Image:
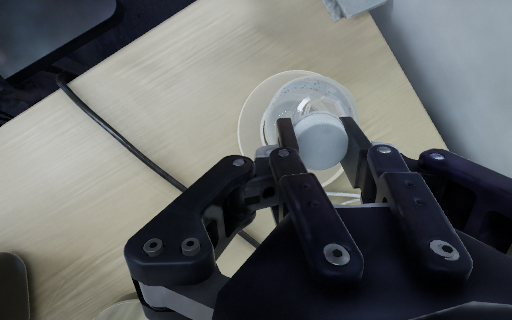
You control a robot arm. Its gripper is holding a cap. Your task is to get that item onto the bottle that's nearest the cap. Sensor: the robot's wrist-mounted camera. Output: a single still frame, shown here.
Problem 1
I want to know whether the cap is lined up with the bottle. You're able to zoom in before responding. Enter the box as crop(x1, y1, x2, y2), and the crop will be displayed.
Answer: crop(260, 70, 380, 190)
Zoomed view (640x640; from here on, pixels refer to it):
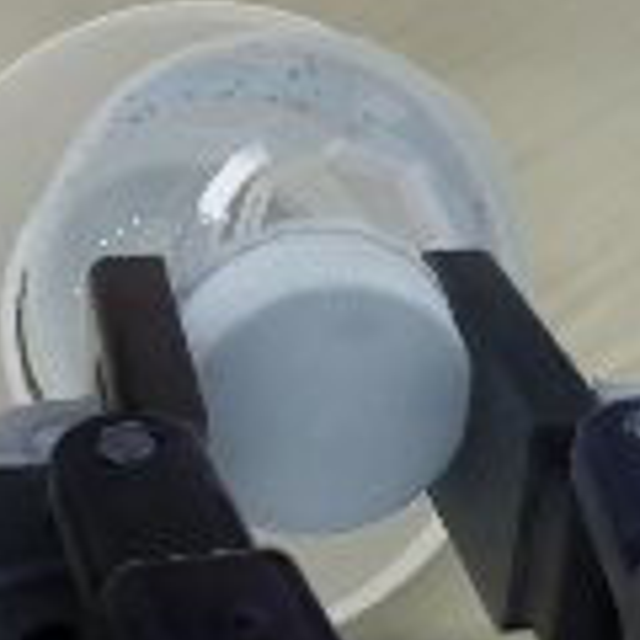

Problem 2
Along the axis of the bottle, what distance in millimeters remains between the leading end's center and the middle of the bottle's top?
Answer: Hard to tell when looking along the axis: roughly 1 to 20 mm. A look from the side would settle it.

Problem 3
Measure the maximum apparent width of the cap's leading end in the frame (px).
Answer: 304 px

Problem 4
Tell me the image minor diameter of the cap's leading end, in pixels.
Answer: 257 px

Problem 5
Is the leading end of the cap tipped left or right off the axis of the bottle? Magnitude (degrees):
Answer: left, 2°

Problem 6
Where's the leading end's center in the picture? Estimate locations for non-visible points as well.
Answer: [300, 353]

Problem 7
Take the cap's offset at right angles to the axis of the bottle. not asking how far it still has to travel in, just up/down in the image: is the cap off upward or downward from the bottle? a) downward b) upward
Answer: a

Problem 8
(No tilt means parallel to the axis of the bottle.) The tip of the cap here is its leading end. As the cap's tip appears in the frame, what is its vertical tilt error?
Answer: Tip tilted up

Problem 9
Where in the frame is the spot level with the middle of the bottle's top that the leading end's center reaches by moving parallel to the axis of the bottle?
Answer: [278, 355]

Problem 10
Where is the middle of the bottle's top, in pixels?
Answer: [347, 251]

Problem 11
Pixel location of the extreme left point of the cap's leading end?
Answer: [151, 355]

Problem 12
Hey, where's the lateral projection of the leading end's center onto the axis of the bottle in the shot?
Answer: [374, 241]
